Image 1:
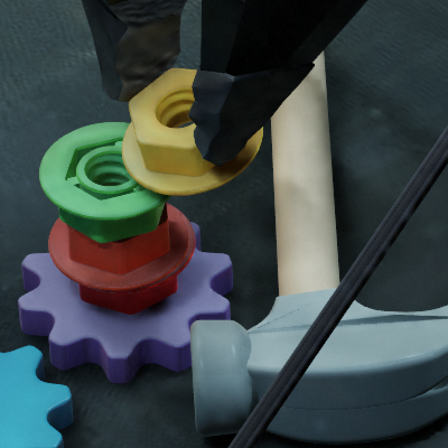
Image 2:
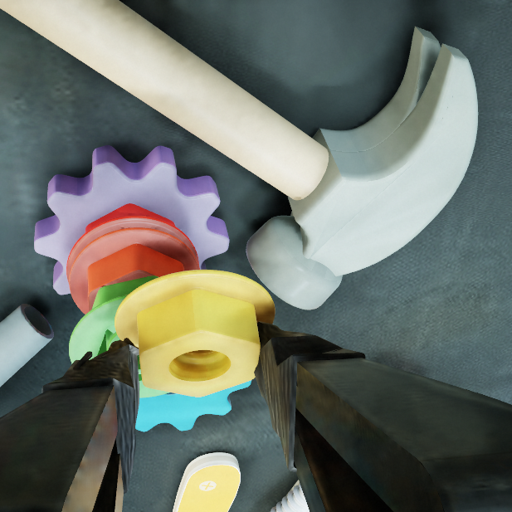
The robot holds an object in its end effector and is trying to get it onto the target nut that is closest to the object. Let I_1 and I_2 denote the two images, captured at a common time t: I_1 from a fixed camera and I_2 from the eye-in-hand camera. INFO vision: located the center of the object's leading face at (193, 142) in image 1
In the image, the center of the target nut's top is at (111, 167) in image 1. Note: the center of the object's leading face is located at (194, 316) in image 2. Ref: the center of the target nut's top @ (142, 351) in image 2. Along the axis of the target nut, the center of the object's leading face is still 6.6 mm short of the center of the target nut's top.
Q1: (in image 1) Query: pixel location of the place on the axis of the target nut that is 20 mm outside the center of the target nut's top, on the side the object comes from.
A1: (106, 103)
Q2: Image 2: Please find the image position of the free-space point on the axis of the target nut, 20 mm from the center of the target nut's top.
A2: (148, 418)
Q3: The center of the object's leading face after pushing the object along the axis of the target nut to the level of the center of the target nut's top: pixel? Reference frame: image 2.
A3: (190, 296)
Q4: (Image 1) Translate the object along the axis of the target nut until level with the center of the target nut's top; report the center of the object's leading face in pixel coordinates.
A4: (194, 162)
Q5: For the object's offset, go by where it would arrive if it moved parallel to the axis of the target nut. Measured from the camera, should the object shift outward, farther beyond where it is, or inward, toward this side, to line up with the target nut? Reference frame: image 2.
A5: Outward
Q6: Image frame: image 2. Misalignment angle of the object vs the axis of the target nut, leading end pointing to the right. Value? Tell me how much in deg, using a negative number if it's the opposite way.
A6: 3
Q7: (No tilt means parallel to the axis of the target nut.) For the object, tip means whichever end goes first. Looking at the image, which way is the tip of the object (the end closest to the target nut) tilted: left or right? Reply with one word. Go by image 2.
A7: right
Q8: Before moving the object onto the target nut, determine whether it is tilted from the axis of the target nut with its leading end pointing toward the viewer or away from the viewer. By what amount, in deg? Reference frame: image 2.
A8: 13° toward
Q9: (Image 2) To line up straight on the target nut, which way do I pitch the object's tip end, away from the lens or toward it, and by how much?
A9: Away from the lens, 13°
